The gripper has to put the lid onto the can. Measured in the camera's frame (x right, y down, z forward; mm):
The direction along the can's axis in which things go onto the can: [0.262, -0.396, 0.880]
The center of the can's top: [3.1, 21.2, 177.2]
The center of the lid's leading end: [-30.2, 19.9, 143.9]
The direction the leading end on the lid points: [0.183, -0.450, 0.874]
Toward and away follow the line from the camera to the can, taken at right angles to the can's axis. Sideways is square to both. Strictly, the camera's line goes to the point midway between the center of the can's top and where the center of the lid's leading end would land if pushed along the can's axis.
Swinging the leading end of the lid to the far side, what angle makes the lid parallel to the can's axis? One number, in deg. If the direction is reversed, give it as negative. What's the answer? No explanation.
0
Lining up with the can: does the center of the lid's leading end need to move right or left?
Right
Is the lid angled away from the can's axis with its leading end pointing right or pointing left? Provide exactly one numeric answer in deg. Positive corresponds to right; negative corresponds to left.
-5
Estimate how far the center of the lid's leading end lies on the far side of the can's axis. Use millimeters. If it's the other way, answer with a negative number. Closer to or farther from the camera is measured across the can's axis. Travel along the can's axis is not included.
-1
